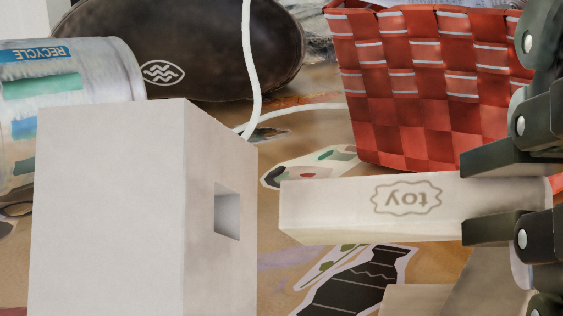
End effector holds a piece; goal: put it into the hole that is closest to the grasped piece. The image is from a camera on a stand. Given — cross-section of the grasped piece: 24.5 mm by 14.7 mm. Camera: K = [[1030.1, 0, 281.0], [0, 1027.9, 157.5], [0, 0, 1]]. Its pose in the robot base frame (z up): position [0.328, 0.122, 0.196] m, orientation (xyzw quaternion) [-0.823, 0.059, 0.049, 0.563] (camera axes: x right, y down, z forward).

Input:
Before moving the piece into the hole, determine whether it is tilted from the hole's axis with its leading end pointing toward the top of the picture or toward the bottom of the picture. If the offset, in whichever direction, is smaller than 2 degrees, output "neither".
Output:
neither
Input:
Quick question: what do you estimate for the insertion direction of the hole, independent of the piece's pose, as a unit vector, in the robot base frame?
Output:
[-0.96, 0.27, 0.00]
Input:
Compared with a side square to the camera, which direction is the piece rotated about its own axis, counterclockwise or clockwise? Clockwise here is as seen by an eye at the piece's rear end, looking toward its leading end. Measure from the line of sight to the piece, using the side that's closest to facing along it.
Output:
Clockwise
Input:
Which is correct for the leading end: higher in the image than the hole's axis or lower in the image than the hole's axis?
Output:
Lower
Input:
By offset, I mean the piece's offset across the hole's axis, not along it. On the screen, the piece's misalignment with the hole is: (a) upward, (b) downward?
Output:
(b) downward
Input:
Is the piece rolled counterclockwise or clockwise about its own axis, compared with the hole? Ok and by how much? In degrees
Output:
Clockwise, 5 degrees
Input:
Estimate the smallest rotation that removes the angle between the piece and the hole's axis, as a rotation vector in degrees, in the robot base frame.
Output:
[1, 2, 3]
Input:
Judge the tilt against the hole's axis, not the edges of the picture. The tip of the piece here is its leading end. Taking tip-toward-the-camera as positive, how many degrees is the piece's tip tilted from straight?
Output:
-4 degrees
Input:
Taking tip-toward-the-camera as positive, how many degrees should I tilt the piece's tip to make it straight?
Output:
4 degrees
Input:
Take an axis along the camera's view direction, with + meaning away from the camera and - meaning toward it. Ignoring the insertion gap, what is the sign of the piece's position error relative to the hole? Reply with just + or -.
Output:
-
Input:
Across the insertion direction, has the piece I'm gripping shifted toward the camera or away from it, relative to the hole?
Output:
It has shifted toward the camera.
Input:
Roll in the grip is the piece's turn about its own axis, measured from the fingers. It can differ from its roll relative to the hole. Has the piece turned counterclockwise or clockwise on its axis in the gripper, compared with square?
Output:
Clockwise
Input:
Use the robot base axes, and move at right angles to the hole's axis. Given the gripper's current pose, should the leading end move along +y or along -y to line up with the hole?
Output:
+y
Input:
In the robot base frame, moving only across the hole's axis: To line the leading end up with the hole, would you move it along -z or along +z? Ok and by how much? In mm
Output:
-z, 1.5 mm
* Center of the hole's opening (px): (227, 212)
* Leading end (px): (292, 214)
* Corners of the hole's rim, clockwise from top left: (214, 181), (240, 194), (239, 241), (213, 231)
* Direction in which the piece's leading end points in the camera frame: [-0.94, 0.06, 0.33]
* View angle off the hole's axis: 72 degrees
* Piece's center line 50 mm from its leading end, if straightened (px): (460, 208)
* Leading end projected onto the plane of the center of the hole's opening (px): (221, 216)
